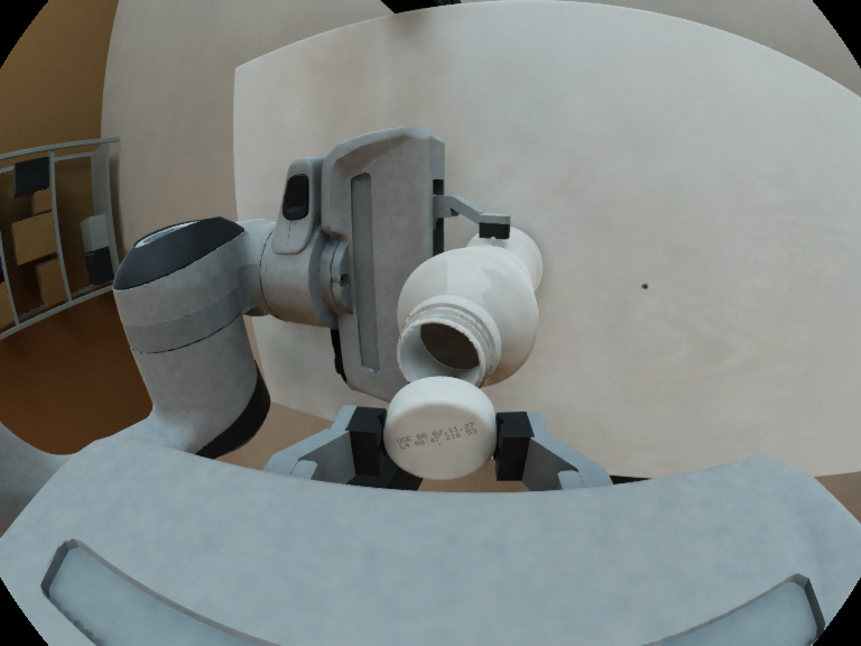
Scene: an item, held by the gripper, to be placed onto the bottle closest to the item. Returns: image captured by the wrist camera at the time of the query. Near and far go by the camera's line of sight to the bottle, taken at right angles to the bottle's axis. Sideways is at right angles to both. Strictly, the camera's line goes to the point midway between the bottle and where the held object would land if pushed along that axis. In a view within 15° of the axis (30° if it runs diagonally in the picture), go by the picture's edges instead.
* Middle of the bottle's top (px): (438,363)
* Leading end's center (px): (441,421)
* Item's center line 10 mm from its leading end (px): (440,439)
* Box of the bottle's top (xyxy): [395, 319, 484, 401]
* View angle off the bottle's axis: 33°
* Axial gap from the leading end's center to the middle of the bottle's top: 8.9 mm
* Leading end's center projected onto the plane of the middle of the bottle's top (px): (448,407)

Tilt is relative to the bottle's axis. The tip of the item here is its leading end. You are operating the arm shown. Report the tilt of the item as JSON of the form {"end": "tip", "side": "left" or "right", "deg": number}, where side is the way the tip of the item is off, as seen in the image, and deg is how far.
{"end": "tip", "side": "left", "deg": 14}

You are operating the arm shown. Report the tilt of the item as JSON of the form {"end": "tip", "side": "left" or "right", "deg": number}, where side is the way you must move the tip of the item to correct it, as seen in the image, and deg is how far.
{"end": "tip", "side": "right", "deg": 14}

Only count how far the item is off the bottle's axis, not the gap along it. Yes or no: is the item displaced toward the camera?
No

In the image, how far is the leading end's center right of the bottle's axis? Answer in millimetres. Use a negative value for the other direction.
11.3
